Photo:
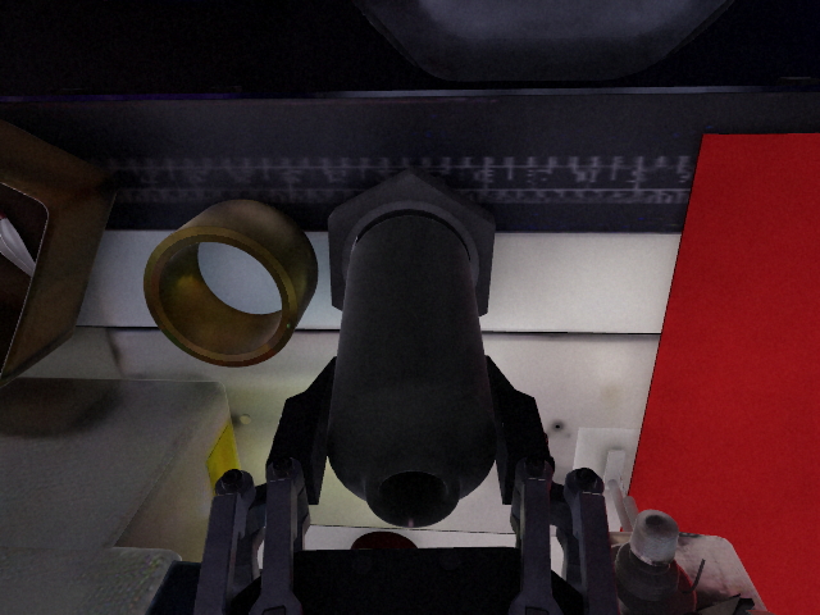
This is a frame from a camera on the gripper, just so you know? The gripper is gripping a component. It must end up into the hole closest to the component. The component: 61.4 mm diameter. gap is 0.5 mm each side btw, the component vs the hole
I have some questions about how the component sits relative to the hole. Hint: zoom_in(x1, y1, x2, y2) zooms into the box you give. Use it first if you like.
zoom_in(190, 90, 650, 550)
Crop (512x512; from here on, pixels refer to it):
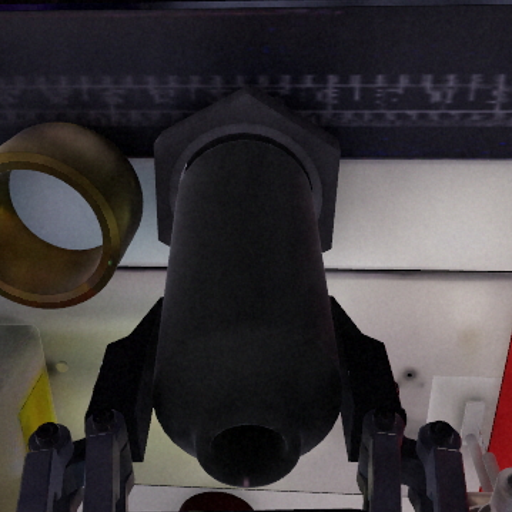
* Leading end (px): (244, 202)
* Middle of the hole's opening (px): (245, 198)
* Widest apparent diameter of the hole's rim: 135 px
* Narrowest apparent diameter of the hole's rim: 124 px
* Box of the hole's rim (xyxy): [178, 133, 312, 257]
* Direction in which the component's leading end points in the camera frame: [-0.01, -0.50, 0.87]
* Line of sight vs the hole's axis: 23 degrees
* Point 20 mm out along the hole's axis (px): (241, 216)
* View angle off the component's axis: 26 degrees
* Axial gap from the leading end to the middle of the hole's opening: 4 mm
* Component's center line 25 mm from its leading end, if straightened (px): (240, 225)
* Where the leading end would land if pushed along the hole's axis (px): (245, 199)
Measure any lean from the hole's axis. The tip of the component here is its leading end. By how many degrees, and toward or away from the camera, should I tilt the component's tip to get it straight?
3 degrees, away from the camera.
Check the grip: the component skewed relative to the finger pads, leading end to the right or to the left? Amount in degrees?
1 degree left
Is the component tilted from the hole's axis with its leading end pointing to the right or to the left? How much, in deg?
5 degrees left
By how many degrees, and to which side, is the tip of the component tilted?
5° to the left
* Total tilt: 6 degrees
